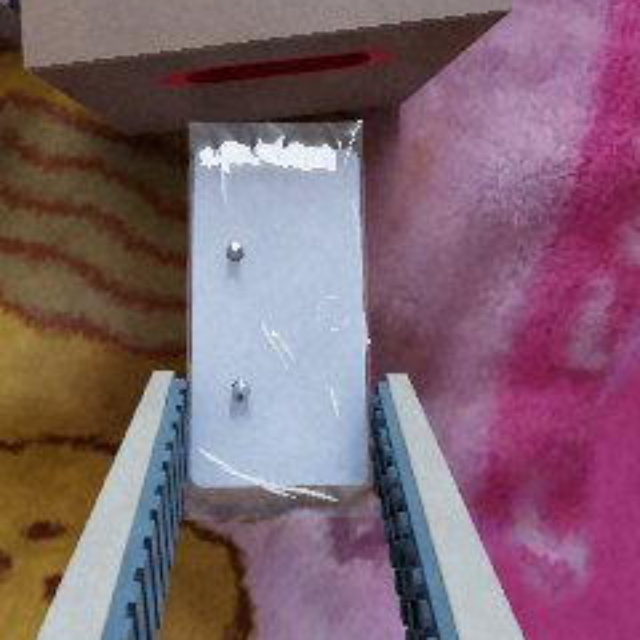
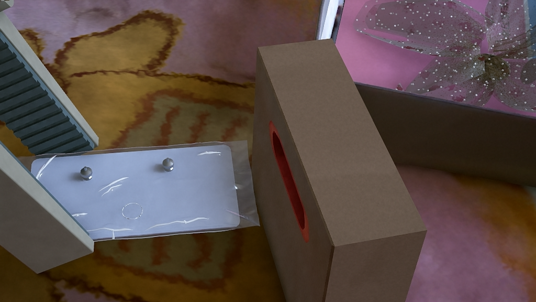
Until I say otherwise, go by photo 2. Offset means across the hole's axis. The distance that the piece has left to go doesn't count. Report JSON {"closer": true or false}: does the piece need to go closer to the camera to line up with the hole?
{"closer": true}
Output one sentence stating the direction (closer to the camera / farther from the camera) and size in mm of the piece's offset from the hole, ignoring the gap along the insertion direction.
The piece is 2.7 mm farther from the camera.
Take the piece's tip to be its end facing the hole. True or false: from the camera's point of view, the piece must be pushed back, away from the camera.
False
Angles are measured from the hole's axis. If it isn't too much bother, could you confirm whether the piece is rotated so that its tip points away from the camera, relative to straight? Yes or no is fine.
No
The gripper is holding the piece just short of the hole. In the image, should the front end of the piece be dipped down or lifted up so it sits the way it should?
up
